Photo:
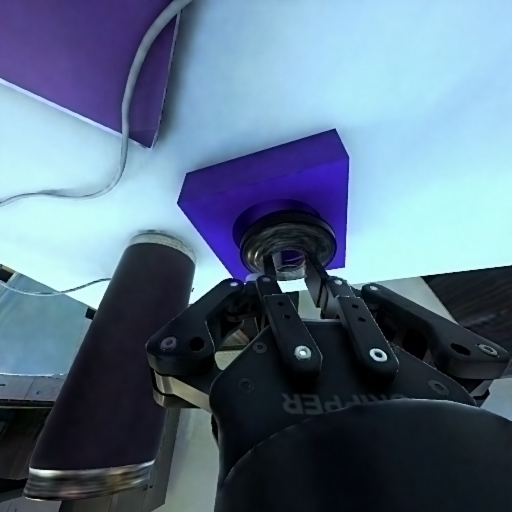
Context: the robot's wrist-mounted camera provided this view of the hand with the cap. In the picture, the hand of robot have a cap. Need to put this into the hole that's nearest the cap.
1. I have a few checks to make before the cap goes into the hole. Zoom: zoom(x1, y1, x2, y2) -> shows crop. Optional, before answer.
zoom(210, 140, 400, 330)
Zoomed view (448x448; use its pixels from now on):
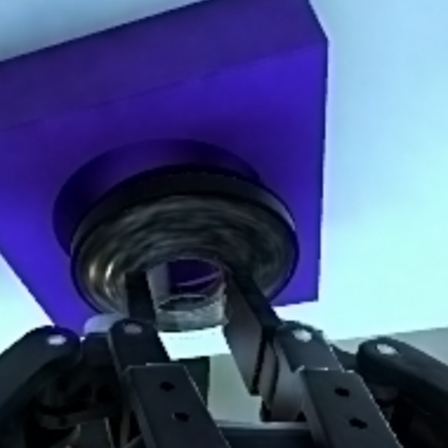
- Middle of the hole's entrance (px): (159, 224)
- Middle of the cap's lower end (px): (178, 239)
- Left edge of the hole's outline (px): (55, 235)
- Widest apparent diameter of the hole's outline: 218 px
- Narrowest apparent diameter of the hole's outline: 146 px
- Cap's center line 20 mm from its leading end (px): (183, 284)
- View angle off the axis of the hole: 48.2°
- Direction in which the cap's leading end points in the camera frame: [0.00, -0.79, 0.62]
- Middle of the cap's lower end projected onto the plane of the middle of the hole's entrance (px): (175, 212)
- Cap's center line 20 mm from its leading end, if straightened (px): (183, 285)
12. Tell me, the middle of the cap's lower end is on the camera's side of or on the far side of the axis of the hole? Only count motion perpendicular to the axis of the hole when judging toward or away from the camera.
Camera's side
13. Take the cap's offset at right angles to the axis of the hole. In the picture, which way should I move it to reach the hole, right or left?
left
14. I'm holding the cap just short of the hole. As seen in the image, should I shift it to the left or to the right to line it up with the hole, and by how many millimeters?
To the left, 7 mm
